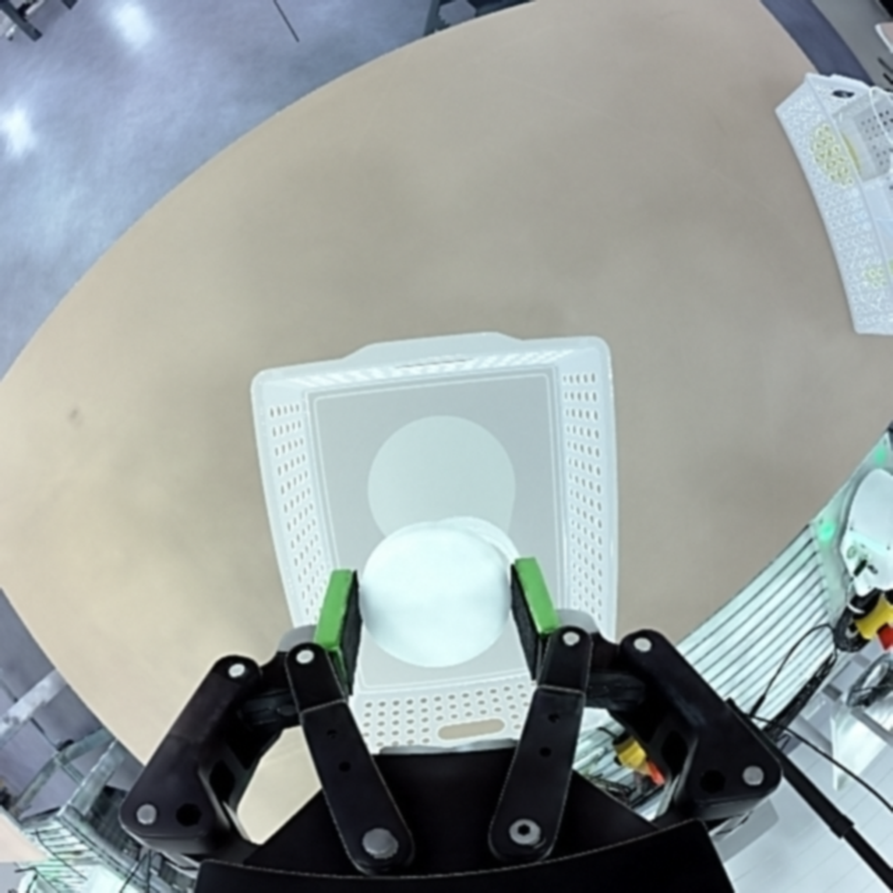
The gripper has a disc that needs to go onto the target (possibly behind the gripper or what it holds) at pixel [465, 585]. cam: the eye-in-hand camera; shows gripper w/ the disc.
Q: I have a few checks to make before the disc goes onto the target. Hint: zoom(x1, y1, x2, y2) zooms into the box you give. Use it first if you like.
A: zoom(370, 420, 660, 710)
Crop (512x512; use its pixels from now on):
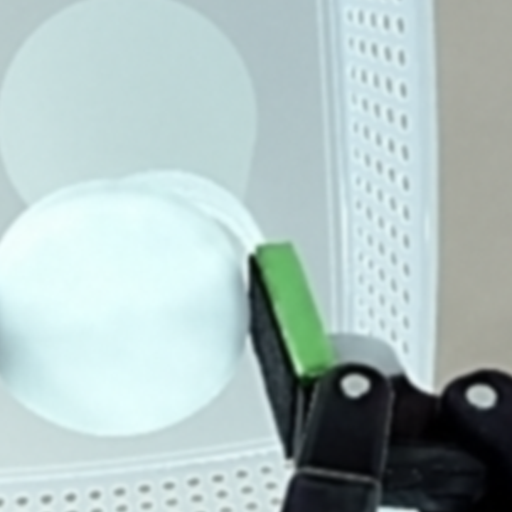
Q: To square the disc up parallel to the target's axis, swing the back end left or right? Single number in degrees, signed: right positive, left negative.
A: 0.9
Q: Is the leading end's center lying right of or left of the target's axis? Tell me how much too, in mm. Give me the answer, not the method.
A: 11.2 mm left
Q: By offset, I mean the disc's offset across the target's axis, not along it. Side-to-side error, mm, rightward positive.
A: -11.2 mm
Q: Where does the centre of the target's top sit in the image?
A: (168, 292)
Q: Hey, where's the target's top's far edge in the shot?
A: (182, 383)
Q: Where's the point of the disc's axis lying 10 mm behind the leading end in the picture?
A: (115, 319)
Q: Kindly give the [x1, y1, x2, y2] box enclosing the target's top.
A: [59, 189, 274, 384]
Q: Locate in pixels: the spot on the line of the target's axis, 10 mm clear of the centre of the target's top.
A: (173, 313)
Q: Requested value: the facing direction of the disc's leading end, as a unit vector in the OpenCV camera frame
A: [-0.05, -0.13, 0.99]
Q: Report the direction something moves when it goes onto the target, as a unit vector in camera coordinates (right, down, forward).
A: [-0.06, -0.13, 0.99]
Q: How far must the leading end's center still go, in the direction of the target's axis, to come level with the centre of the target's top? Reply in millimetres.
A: 1.1 mm
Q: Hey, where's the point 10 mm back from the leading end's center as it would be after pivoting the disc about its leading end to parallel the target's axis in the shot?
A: (116, 320)
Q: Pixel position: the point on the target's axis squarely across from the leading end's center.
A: (169, 294)
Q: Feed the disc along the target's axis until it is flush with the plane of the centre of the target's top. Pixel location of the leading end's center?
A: (114, 296)
